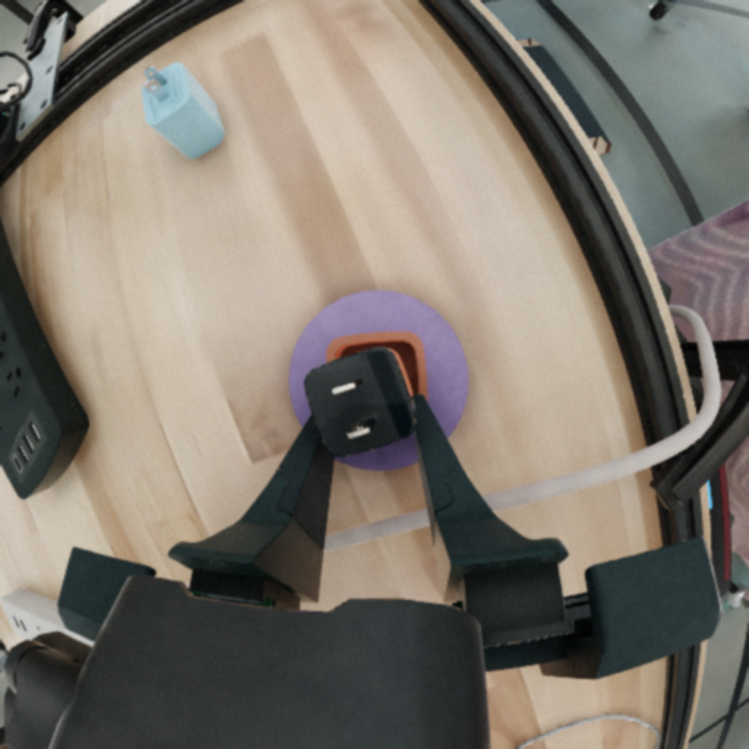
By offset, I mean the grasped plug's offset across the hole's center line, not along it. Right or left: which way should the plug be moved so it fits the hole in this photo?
right

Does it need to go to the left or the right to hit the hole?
right

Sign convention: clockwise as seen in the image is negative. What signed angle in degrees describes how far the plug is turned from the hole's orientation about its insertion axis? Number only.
14

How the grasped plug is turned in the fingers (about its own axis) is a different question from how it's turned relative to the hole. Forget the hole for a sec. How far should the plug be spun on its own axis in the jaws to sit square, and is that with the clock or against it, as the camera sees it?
13 degrees with the clock

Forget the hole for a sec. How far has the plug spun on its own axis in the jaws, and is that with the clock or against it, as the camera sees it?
13 degrees against the clock

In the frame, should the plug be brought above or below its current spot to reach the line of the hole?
Above
